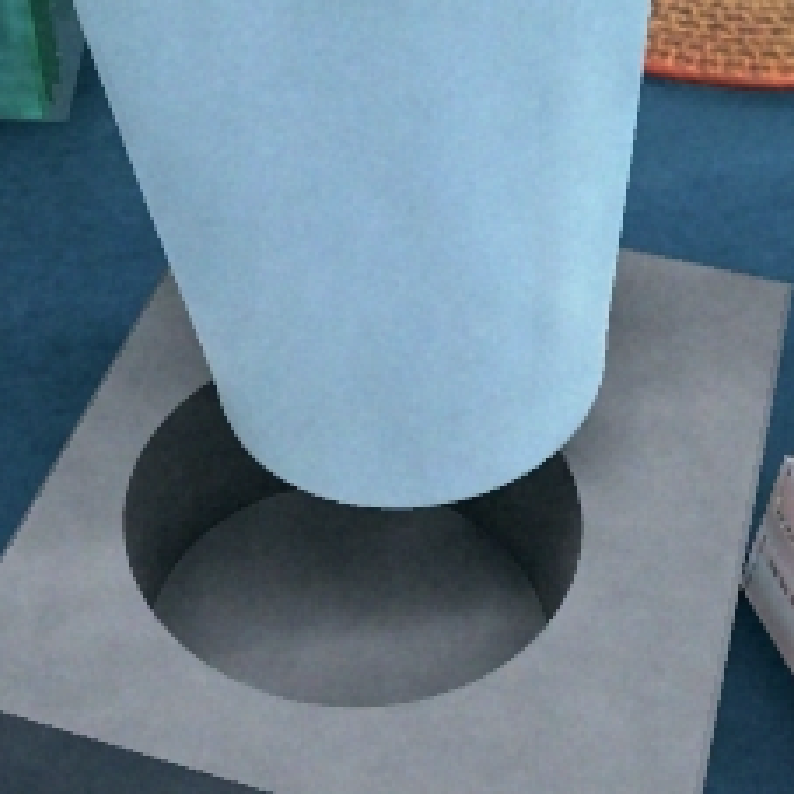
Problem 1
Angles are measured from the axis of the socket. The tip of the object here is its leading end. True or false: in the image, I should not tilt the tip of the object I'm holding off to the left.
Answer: False

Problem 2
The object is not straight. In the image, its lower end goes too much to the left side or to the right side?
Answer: right

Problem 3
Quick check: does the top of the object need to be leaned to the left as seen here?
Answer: No.

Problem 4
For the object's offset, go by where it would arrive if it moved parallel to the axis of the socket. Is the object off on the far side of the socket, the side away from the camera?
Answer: Yes

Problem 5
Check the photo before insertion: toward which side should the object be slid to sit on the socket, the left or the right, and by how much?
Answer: The left, 8 mm

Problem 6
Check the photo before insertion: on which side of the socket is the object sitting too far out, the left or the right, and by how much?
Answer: The right, 8 mm
